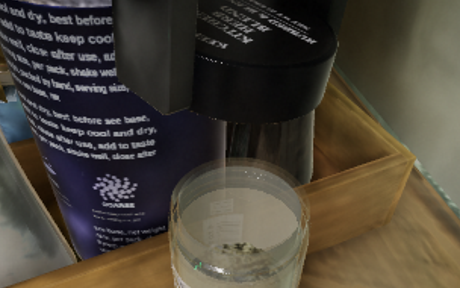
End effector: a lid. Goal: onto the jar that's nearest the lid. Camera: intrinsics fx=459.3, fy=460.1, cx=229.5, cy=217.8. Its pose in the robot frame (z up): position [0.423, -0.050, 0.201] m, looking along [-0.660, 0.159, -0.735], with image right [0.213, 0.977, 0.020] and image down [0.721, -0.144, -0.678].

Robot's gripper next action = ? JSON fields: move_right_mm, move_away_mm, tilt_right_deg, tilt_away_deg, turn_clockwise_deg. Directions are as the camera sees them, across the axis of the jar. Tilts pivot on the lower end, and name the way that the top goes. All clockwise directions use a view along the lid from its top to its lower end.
{"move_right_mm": 3.1, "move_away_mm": -10.3, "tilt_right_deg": -8, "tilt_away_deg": -3, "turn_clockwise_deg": 0}
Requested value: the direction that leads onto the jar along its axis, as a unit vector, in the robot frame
[0.00, 0.00, -1.00]
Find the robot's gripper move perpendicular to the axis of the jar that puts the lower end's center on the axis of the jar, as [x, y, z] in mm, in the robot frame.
[10.8, 0.5, 0.0]
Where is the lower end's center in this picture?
[234, 72]
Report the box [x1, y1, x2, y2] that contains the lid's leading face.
[142, 32, 323, 125]
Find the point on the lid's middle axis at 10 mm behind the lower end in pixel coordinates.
[240, 36]
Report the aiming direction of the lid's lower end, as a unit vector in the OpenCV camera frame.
[-0.15, 0.70, 0.70]
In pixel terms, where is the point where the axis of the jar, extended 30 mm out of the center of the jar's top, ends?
[244, 122]
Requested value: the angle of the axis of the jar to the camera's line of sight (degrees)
45
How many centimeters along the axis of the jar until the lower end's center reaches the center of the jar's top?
3.9 cm
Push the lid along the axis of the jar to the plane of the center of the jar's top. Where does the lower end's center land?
[231, 179]
